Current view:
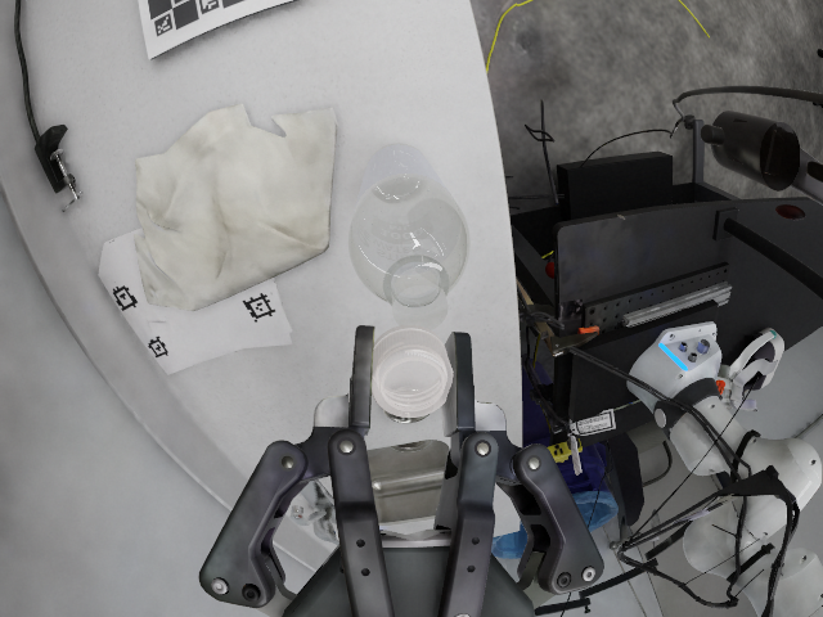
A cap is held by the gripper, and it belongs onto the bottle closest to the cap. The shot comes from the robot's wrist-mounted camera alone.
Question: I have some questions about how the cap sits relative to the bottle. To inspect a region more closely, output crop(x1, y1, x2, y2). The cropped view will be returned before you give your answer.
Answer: crop(290, 240, 490, 440)
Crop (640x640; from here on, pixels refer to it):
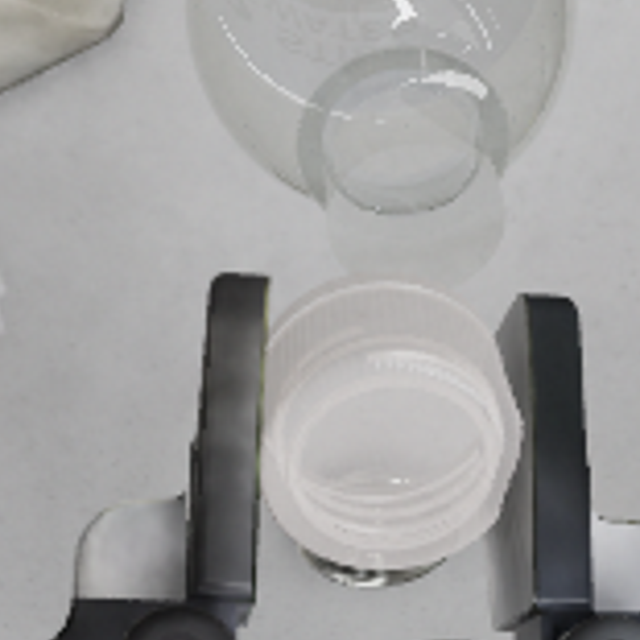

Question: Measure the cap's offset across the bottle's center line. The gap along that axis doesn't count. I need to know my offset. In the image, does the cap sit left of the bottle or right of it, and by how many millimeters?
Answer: Left of it, 7.4 mm

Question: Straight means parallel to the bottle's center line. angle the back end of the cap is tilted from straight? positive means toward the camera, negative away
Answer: +10.2°

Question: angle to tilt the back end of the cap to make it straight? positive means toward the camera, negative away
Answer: -10.2°

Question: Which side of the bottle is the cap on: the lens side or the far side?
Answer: the far side

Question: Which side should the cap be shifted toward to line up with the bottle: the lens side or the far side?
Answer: the lens side
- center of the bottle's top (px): (404, 152)
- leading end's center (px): (377, 383)
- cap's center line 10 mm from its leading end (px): (385, 426)
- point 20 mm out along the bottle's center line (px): (417, 228)
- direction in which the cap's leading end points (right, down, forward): [-0.09, -0.37, 0.92]
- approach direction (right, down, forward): [-0.07, -0.54, 0.84]
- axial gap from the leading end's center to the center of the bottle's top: 34.2 mm
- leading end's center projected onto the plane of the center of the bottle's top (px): (363, 233)
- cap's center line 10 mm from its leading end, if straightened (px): (382, 438)
